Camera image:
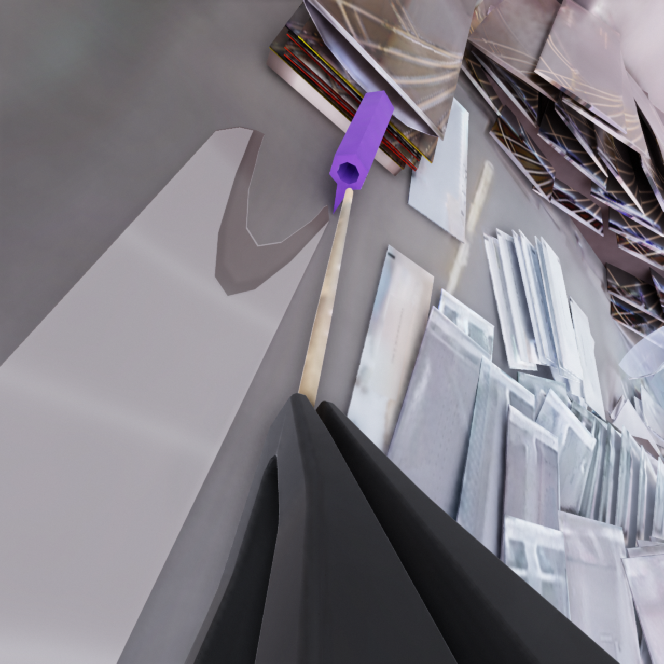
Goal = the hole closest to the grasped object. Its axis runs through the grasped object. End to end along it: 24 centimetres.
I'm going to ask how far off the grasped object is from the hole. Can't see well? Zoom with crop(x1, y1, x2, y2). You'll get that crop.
crop(300, 150, 420, 270)
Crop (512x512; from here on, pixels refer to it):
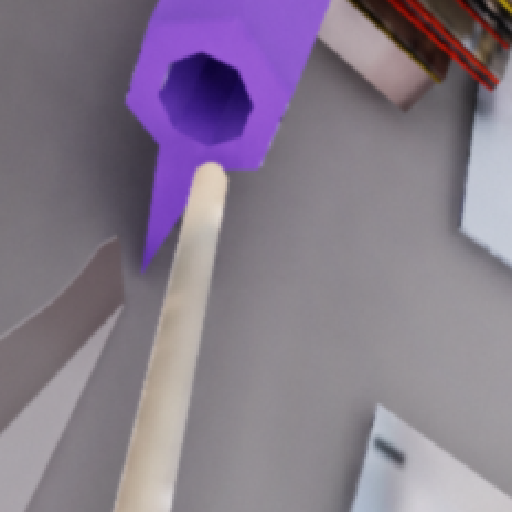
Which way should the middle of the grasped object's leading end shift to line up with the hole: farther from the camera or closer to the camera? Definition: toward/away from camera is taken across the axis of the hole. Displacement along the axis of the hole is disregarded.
Closer
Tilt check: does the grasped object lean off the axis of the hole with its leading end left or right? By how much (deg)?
8° left
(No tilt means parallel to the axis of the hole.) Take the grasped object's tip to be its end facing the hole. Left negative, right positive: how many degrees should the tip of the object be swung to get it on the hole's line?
8°
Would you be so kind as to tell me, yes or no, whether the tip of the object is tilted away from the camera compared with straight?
Yes
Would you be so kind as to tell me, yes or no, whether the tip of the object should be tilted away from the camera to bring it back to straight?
No
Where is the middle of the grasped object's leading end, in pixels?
(212, 171)
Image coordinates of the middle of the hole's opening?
(205, 101)
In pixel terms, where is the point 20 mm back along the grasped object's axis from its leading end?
(178, 333)
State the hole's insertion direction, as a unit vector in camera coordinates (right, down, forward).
[0.31, -0.86, 0.40]
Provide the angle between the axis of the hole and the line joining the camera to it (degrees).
38
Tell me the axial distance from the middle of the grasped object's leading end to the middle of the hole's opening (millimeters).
3
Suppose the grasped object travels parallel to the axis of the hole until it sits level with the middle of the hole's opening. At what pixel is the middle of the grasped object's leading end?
(220, 152)
